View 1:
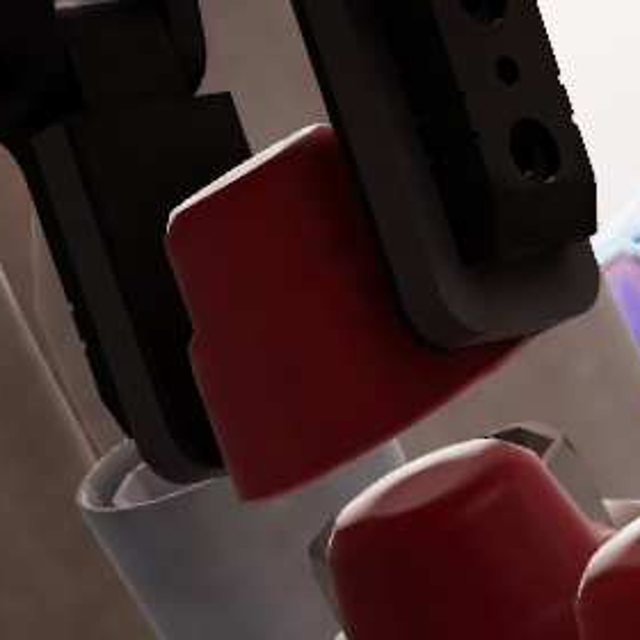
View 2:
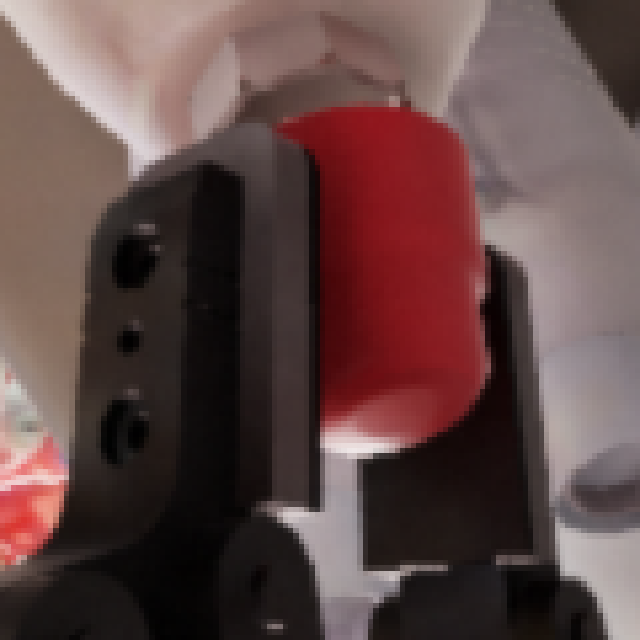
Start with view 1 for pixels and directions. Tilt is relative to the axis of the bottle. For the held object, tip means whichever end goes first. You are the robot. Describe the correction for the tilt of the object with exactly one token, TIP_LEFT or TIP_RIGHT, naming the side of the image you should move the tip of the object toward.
TIP_LEFT
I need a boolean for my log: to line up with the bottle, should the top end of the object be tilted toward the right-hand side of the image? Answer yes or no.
yes
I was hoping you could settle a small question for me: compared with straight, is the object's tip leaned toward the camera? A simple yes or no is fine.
Yes
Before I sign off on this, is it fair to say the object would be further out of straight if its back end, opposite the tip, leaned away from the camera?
Yes
